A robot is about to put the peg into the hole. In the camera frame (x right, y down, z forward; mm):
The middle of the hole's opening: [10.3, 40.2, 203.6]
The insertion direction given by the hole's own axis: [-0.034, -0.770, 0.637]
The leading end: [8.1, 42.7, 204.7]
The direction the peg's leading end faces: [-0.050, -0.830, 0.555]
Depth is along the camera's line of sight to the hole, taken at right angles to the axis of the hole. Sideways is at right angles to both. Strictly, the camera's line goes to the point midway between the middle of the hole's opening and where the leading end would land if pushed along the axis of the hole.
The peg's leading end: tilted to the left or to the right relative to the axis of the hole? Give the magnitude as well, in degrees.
1 degree left
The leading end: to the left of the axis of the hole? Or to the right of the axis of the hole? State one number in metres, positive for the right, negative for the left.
-0.0024
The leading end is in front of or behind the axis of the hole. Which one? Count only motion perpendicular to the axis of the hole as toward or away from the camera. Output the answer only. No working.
Behind
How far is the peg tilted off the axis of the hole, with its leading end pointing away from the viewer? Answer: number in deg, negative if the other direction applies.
-6
